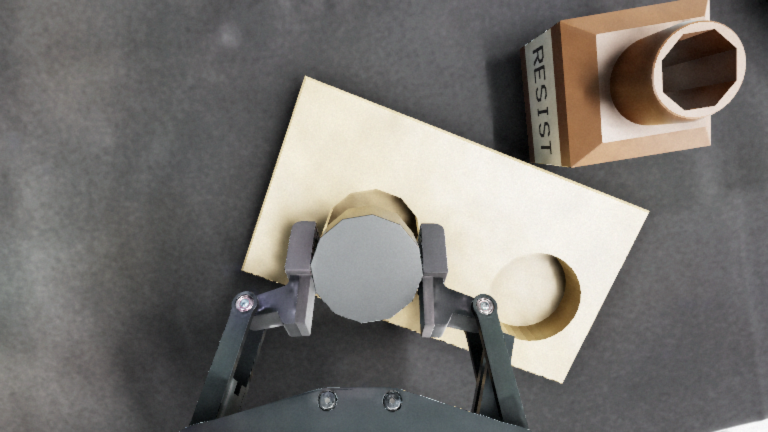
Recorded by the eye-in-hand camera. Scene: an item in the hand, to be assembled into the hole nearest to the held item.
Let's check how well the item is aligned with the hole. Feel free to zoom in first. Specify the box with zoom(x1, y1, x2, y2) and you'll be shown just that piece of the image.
zoom(280, 150, 460, 330)
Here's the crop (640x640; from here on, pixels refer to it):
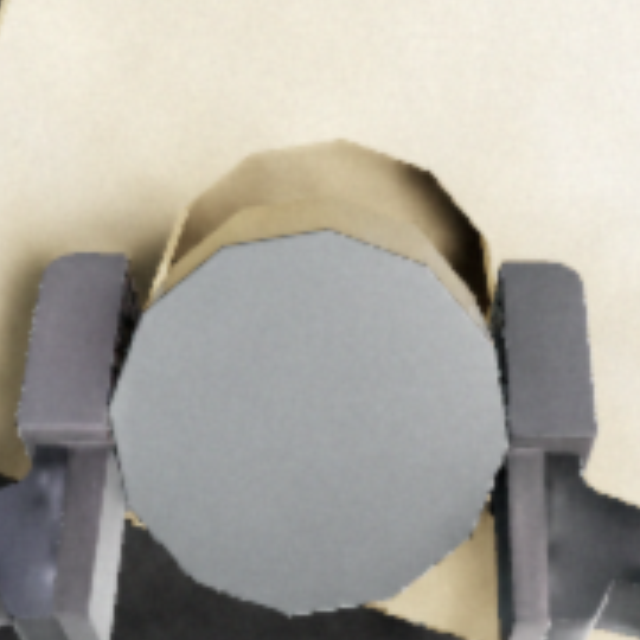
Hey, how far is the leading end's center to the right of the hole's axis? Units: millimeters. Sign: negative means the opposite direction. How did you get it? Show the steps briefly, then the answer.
Leading end at (315, 363), hole at (326, 313)
Gap along the axis ≈ 9.8 mm
Pushed straight in, it lands at (318, 339)
Its miss has a component of 7.8 px left
Scale that way ≈ 9.17 px/mm
Offset = 7.8 / 9.17 = 0.9 mm
Final answer: -0.9
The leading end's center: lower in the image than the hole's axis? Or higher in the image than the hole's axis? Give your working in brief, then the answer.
Leading end at (315, 363), hole at (326, 313)
Gap along the axis ≈ 9.8 mm
Pushed straight in, it lands at (318, 339)
Its miss has a component of 25.9 px toward the bottom of the picture
Scale that way ≈ 8.91 px/mm
Offset = 25.9 / 8.91 = 2.9 mm
Final answer: Lower
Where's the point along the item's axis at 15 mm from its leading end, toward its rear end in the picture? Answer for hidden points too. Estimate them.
(311, 404)
